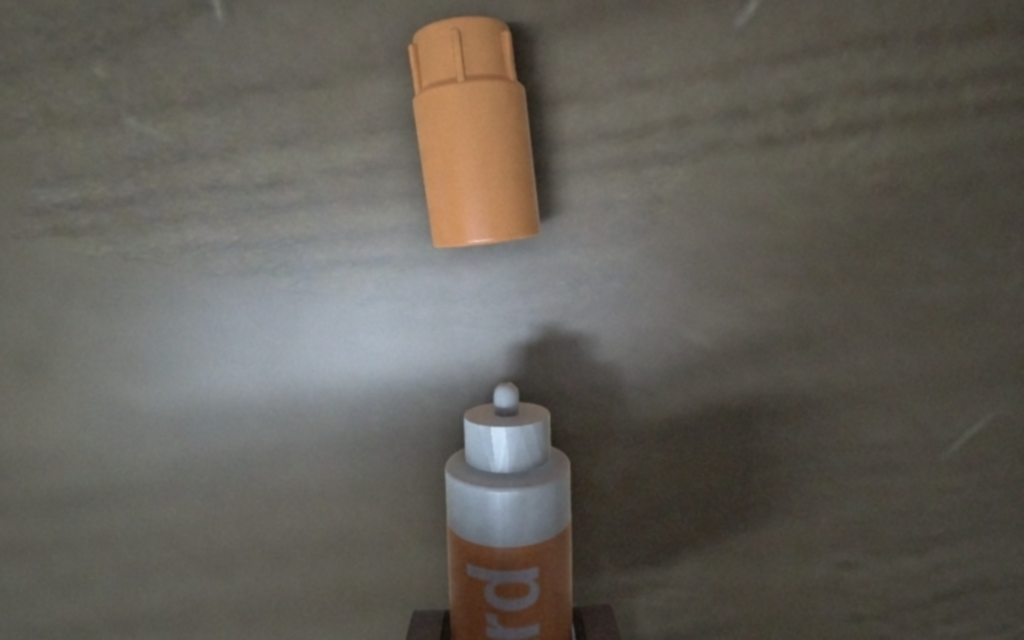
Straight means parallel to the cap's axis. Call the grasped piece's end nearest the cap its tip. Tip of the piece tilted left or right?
Right
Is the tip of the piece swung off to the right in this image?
Yes.
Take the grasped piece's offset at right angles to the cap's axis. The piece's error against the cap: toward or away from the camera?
Toward
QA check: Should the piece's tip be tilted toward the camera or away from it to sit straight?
The tip should be tilted 7.6° toward the camera.
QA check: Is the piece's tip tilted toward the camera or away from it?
The tip is tilted 7.6° away from the camera.
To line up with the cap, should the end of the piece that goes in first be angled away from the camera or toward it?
toward
